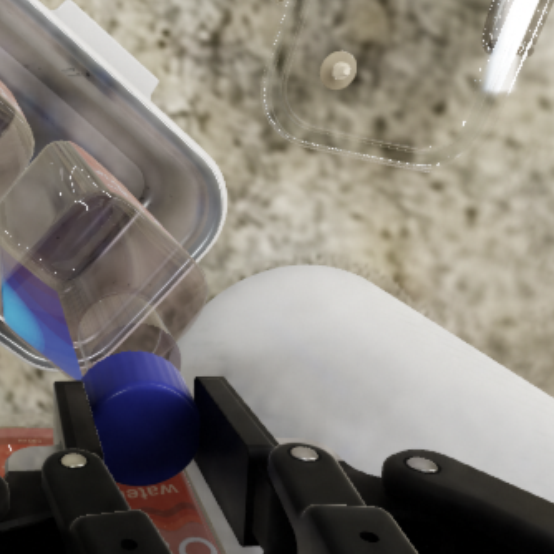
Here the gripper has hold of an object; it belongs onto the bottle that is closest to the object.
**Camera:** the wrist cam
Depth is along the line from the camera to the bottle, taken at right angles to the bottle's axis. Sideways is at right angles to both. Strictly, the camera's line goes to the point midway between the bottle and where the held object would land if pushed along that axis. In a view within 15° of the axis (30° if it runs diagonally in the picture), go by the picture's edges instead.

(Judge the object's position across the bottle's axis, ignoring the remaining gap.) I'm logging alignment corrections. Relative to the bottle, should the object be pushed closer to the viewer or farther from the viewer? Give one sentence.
It should be pushed closer to the viewer.

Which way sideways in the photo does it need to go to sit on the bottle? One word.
right

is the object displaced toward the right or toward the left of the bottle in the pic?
toward the left

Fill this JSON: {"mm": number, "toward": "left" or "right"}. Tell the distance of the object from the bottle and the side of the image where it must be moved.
{"mm": 4.8, "toward": "right"}
